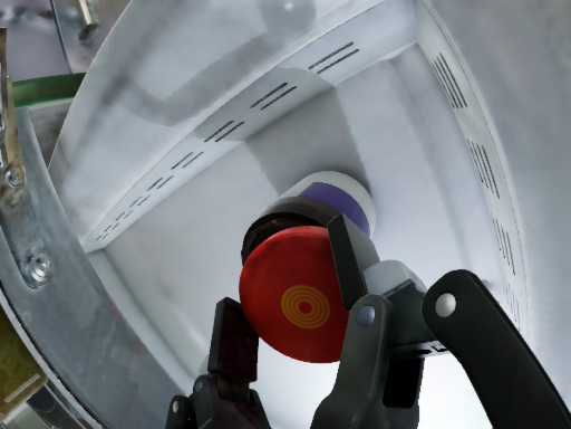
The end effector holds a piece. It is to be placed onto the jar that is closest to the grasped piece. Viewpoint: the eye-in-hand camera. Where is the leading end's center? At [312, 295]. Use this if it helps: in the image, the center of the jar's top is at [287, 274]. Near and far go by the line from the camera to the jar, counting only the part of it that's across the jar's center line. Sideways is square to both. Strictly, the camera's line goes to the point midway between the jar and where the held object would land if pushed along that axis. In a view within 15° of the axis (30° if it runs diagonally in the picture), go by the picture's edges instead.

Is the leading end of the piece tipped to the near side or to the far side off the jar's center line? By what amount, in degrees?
Far side, 10°

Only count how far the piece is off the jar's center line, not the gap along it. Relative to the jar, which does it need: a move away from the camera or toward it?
away

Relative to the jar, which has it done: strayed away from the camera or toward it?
toward
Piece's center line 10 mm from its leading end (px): [305, 306]
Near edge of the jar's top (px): [311, 234]
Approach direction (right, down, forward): [0.41, -0.36, 0.84]
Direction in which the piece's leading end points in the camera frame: [0.36, -0.21, 0.91]

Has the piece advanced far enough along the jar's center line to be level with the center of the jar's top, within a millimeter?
No
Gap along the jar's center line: 1.59 cm
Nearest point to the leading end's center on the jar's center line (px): [273, 292]
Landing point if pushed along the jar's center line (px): [323, 276]
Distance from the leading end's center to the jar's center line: 1.96 cm
